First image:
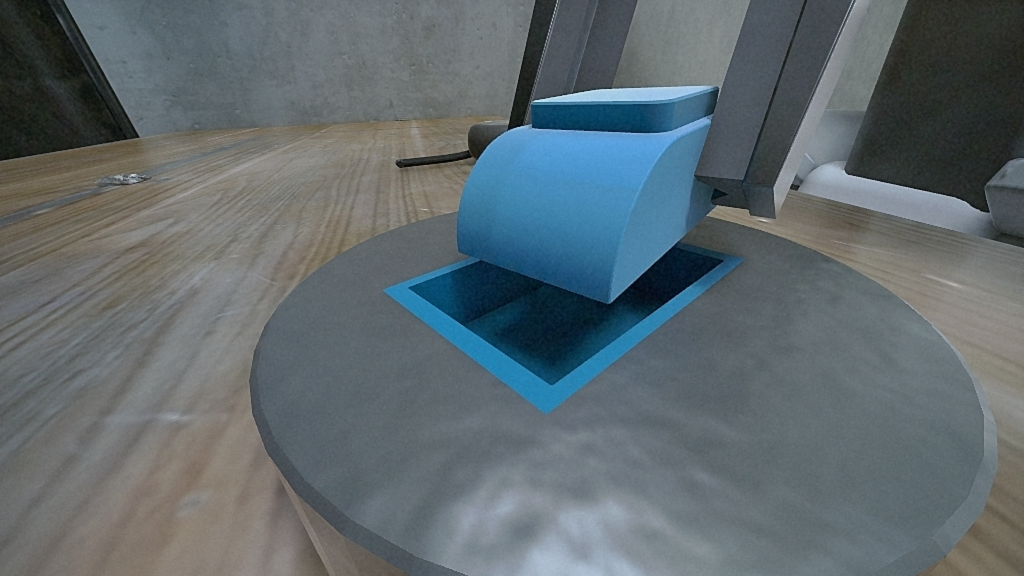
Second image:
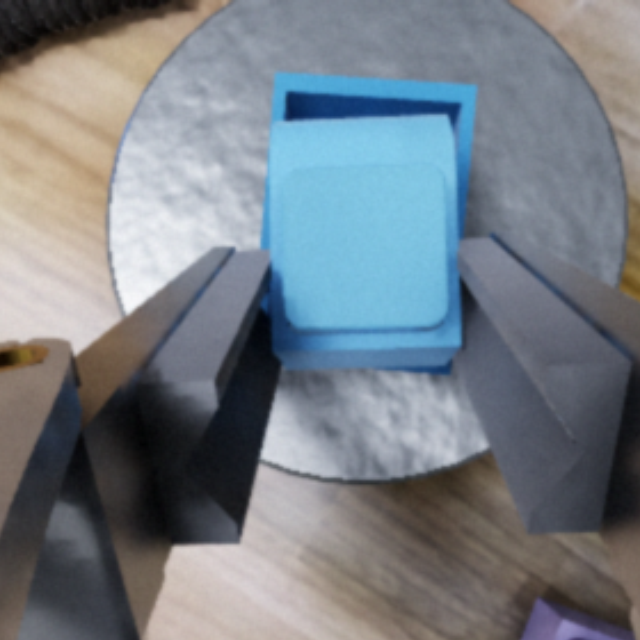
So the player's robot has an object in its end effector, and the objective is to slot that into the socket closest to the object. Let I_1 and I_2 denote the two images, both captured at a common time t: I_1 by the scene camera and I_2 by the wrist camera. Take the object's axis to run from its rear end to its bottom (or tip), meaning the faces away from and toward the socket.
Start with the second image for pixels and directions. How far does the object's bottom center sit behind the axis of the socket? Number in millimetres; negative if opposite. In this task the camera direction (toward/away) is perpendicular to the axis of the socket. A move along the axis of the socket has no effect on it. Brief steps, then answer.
The second image: bottom at x=362, y=249, socket at x=362, y=223
The first image: bottom at x=596, y=227, socket at x=572, y=273
Let g be the gap along the axis, d the offset away from the second image's camera, and s the offset to the right in the second image
s ≈ 0.1 mm
In the second image it looks -5.0 mm out along the axis: 0.32 g + 0.95 d = -5.0
In the first image it looks 9.5 mm out along the axis: 0.9 g - 0.36 d + 0.25 s = 9.5
Solving: g = 7.4 mm, d = -7.8 mm
Answer: -7.8
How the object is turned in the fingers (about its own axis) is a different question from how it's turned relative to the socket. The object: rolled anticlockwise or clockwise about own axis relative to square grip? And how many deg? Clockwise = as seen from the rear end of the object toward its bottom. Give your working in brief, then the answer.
Across its bottom, its midline runs from x=283, y=252 to x=442, y=246
Square in the fingers, that would run from x=283, y=253 to x=442, y=245
So it's rolled about 1° clockwise
Answer: clockwise, 1 deg
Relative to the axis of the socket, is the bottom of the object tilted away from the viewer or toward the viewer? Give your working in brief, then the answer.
Bottom at x=362, y=249
20 mm back along its center line: x=363, y=206
If it were straight, that would be at x=363, y=213
The difference has a component of 7.3 px away from the viewer
At about 6.03 px/mm, that's 7.3 / 6.03 = 1.2 mm
Its rear end leans asin(1.2 / 20) = 3° that way, so its bottom points toward the viewer
Answer: toward
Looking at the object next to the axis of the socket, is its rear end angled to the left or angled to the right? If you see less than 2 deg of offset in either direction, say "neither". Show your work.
Bottom at x=362, y=249
20 mm back along its center line: x=363, y=206
If it were straight, that would be at x=363, y=213
The difference has a component of 0.1 px to the right
At about 6.01 px/mm, that's 0.1 / 6.01 = 0.0 mm
Its rear end leans asin(0.0 / 20) = 0° that way
Answer: neither
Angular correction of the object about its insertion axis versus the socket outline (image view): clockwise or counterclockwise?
clockwise
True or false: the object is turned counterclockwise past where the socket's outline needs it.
True
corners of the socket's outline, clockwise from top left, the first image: x=407, y=287, x=582, y=222, x=724, y=260, x=551, y=386
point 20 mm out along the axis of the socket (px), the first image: x=578, y=170
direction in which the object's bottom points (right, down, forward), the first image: [0.07, 0.86, 0.51]
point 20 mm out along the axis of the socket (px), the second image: x=363, y=184
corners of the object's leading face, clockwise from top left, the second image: x=281, y=136, x=438, y=130, x=445, y=365, x=285, y=370
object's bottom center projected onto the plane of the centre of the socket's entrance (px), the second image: x=362, y=260
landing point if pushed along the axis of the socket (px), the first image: x=594, y=261
